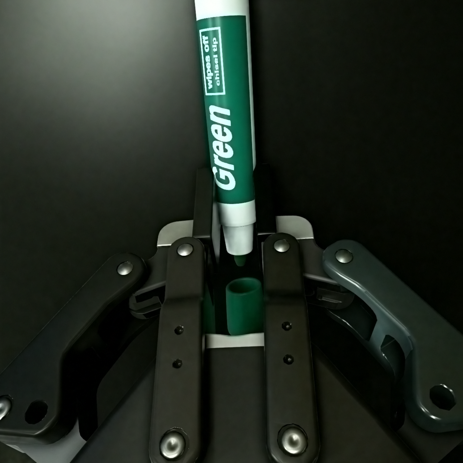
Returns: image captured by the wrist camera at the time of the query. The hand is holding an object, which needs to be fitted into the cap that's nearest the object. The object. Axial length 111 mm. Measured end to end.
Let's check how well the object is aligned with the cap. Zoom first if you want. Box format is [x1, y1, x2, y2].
[160, 150, 320, 310]
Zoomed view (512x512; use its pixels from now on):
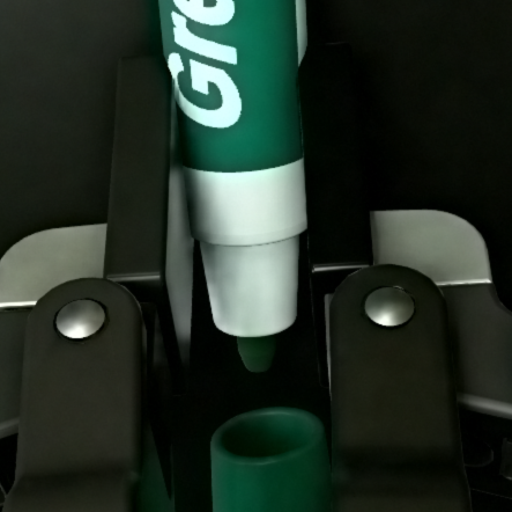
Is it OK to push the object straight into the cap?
No. Swing the object's back end 4 degrees left, pivoting on its leading end. Shift the object 3.2 mm farther from the camera. Then slide it straight in.
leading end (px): (258, 368)
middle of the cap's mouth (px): (266, 433)
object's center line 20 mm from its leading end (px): (248, 229)
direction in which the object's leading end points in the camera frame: [0.07, 0.93, 0.37]
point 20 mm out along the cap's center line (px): (247, 303)
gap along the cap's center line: 11.7 mm
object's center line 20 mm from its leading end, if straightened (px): (237, 229)
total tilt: 4 degrees
